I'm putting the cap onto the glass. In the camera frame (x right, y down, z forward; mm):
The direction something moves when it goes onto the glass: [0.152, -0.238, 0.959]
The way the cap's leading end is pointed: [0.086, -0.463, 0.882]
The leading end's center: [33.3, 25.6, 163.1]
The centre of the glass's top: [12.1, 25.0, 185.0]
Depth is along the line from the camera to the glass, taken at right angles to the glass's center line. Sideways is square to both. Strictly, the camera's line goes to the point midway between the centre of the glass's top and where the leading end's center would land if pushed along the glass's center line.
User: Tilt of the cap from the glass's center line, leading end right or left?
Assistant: left
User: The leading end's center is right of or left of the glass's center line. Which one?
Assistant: right
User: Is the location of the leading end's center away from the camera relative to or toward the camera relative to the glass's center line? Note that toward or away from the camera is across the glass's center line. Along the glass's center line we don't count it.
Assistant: toward
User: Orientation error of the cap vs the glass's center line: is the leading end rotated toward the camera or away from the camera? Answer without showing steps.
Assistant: toward
